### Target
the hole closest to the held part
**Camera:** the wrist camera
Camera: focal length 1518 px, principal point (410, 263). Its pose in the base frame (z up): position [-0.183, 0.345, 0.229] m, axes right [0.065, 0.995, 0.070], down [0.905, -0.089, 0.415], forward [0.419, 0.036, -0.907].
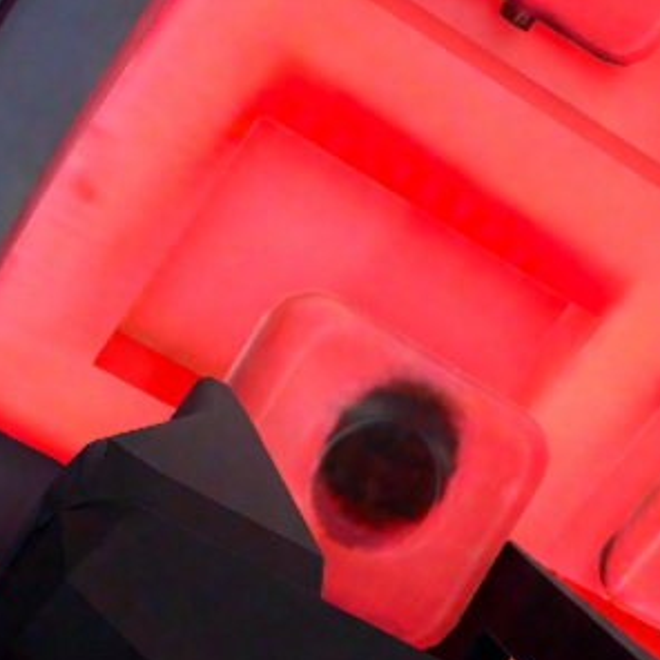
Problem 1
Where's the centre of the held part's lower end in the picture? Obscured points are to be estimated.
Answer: (355, 464)

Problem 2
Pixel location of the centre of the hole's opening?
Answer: (349, 342)

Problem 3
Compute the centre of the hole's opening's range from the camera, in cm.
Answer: 23.0 cm

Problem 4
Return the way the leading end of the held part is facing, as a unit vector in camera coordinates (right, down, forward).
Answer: [-0.25, -0.13, 0.96]

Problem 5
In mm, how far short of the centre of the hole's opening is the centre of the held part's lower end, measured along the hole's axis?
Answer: 39.3 mm

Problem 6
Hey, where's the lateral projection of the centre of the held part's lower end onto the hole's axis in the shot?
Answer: (360, 485)

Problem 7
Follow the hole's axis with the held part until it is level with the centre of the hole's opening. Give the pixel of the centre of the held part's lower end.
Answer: (345, 324)

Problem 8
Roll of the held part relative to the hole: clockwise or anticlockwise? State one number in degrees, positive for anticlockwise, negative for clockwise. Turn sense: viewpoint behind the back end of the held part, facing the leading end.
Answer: -1

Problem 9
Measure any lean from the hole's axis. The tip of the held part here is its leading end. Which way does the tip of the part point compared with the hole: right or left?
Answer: Left

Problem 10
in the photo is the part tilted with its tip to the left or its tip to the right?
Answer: left

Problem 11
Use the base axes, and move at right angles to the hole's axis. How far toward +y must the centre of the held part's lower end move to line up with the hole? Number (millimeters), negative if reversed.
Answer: +0.4

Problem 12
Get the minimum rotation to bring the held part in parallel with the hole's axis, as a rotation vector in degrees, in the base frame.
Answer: [12, 16, 0]

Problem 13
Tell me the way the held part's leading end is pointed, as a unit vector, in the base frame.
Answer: [0.27, -0.20, -0.94]

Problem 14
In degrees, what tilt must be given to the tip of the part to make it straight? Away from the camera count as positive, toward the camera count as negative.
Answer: -16°

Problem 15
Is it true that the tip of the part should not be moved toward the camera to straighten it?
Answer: No

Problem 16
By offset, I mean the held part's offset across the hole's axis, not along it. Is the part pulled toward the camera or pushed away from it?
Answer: pulled

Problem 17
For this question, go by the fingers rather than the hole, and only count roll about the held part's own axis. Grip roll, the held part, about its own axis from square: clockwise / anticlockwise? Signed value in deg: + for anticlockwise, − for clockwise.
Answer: -1

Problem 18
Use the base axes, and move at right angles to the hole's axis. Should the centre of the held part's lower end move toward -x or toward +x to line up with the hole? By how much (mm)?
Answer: +x, 3.1 mm

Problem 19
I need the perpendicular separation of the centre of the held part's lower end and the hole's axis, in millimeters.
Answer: 3.1 mm
